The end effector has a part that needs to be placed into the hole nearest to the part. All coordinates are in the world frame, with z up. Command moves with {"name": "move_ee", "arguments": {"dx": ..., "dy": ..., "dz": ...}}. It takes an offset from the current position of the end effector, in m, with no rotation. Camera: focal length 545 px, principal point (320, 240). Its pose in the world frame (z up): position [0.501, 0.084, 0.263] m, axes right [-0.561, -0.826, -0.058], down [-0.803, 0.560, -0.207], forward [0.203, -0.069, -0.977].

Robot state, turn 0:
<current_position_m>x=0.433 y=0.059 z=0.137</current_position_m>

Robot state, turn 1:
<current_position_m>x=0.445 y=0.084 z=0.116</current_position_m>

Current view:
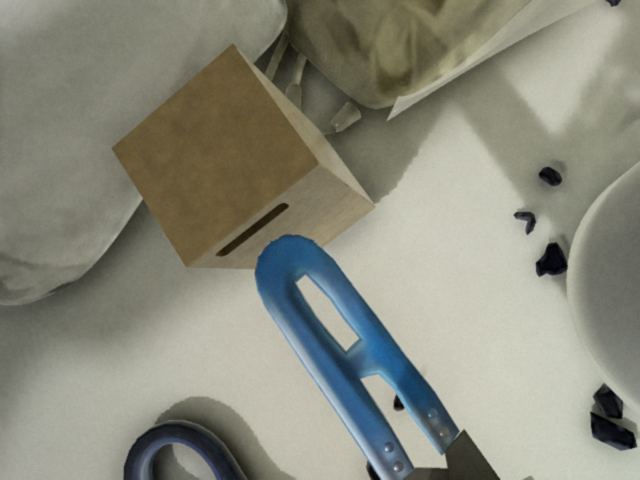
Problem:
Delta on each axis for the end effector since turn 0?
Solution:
x=0.012 y=0.025 z=-0.021
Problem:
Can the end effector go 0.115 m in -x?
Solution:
{"name": "move_ee", "arguments": {"dx": -0.115, "dy": 0.000, "dz": 0.000}}
